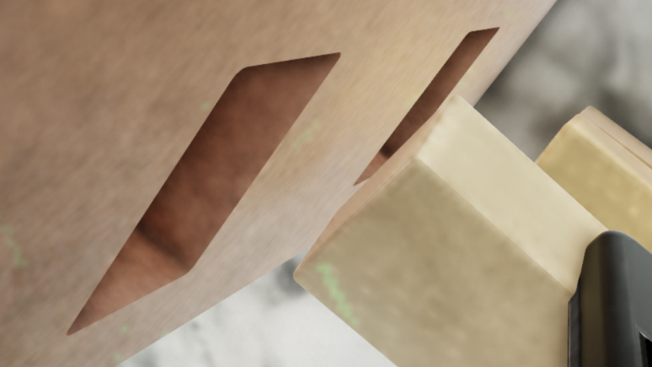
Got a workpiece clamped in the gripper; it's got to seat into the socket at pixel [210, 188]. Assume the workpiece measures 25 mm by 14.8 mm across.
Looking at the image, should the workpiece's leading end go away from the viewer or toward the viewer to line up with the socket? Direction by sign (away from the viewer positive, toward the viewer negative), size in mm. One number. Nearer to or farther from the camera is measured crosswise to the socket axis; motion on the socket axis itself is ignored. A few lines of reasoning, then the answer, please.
Leading end at (371, 185), socket at (210, 188)
Gap along the axis ≈ 7.3 mm
Pushed straight in, it lands at (323, 143)
Its miss has a component of 53.0 px away from the viewer
Scale that way ≈ 2.49 px/mm
Offset = 53.0 / 2.49 = 21.3 mm
Final answer: -21.3

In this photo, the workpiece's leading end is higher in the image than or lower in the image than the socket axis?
Higher

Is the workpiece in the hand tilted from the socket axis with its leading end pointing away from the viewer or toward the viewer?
Toward

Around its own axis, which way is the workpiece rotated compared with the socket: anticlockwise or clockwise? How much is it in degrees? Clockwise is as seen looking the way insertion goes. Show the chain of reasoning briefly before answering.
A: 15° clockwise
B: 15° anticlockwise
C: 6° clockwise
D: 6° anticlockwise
Across its leading end, its midline runs from (313, 242) to (437, 119)
Matched to the socket, that would run from (304, 256) to (444, 107)
So it's rolled about 15° anticlockwise
Final answer: B
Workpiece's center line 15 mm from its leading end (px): (469, 270)
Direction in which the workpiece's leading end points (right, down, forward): [-0.74, -0.66, -0.13]
